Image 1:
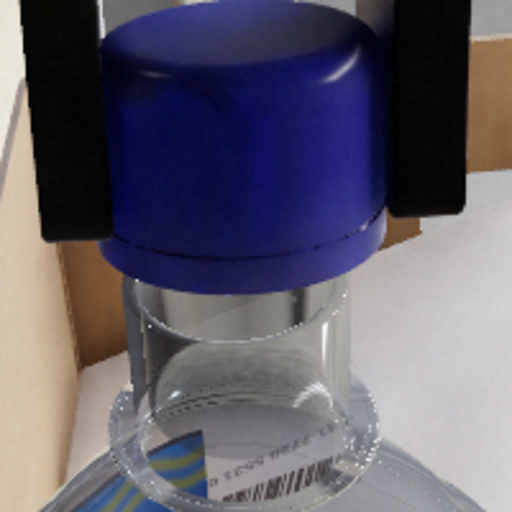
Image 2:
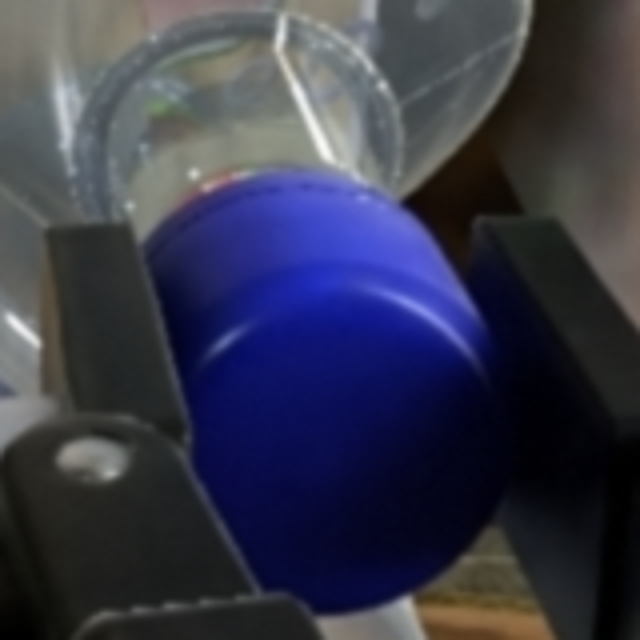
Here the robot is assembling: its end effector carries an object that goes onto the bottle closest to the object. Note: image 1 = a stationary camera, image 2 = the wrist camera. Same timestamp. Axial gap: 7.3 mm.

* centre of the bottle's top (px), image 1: (234, 279)
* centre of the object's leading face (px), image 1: (239, 232)
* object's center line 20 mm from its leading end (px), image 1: (232, 51)
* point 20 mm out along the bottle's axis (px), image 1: (226, 122)
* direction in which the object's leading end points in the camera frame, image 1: [0.09, 0.90, 0.44]
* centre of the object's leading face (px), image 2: (282, 336)
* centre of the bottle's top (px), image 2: (264, 274)
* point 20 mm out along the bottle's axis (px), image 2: (298, 410)
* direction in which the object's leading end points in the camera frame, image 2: [-0.06, -0.29, 0.96]
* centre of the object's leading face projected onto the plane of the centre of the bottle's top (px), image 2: (270, 289)
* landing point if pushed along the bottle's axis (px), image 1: (241, 287)
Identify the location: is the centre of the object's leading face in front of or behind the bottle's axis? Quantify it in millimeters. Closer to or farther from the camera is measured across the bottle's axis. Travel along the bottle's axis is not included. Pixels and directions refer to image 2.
behind, 1.7 mm
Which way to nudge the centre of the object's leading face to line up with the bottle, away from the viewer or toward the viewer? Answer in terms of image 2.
toward
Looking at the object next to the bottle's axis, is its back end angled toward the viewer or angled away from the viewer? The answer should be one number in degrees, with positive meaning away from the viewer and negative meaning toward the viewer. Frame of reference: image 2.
-9
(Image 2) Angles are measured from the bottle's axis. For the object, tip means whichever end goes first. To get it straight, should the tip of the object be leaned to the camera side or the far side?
Lean it 9° to the camera side.
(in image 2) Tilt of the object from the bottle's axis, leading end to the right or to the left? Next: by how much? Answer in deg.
left, 4°
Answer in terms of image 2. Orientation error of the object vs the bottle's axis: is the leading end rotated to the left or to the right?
left
